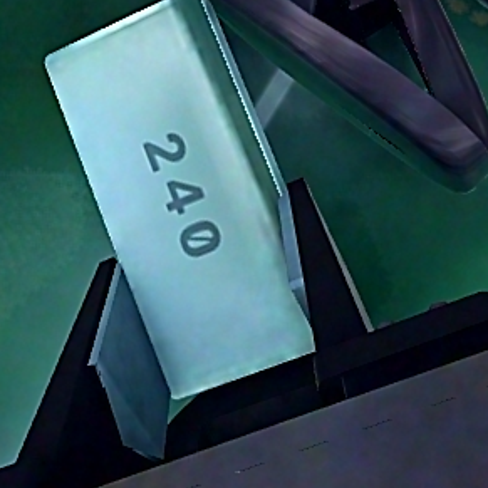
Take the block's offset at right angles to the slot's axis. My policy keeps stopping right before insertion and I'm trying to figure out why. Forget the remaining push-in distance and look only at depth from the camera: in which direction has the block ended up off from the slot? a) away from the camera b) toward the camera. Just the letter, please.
a
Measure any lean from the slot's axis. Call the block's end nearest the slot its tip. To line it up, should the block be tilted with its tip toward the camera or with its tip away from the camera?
Tilt it 13° with its tip away from the camera.
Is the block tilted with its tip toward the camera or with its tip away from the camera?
It's tilted 13° with its tip toward the camera.
